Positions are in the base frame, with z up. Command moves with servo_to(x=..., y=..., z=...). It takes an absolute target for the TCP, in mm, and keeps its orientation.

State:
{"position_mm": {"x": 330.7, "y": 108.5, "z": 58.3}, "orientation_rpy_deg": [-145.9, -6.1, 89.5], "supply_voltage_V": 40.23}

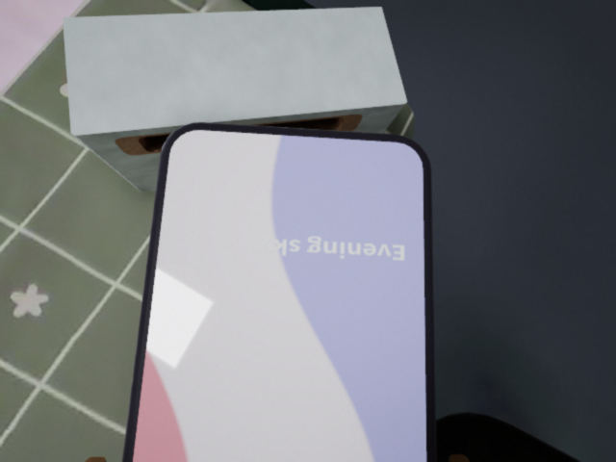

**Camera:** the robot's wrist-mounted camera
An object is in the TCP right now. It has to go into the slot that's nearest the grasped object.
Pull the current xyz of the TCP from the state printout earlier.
{"x": 330.7, "y": 108.5, "z": 58.3}
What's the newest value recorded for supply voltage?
40.23 V
